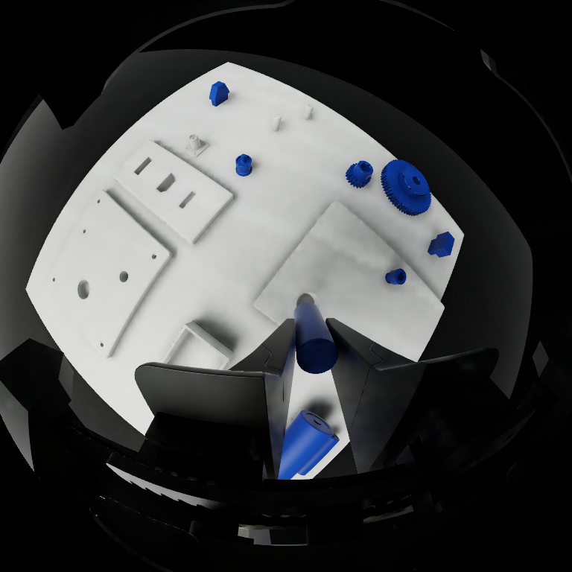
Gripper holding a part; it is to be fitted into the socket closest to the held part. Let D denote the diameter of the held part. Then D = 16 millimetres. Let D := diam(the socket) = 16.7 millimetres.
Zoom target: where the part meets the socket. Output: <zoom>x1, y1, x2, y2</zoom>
<zoom>250, 270, 370, 390</zoom>
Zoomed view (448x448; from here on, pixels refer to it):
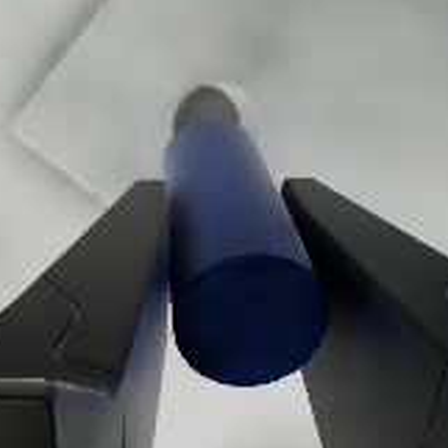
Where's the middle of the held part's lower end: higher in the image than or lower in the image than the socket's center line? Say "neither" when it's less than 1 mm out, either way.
lower
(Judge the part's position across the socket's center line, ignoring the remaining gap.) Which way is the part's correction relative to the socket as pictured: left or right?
Right
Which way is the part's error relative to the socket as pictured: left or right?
Left
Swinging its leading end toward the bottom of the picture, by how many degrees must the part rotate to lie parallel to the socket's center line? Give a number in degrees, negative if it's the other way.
+14.9
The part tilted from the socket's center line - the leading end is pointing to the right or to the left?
right
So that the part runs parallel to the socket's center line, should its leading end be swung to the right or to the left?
left
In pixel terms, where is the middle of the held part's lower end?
[211, 166]
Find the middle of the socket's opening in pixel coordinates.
[217, 127]
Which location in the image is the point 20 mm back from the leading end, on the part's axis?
[224, 215]
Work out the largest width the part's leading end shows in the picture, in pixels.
102
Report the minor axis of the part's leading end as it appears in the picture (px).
95
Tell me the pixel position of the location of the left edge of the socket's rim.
[173, 127]
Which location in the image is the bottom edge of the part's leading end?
[210, 213]
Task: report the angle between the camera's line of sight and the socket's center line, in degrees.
14.7
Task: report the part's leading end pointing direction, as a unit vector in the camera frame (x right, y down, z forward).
[0.01, -0.20, 0.98]
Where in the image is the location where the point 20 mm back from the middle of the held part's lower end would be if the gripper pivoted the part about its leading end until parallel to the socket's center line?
[248, 177]
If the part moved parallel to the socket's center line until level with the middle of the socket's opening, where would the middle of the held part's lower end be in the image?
[178, 156]
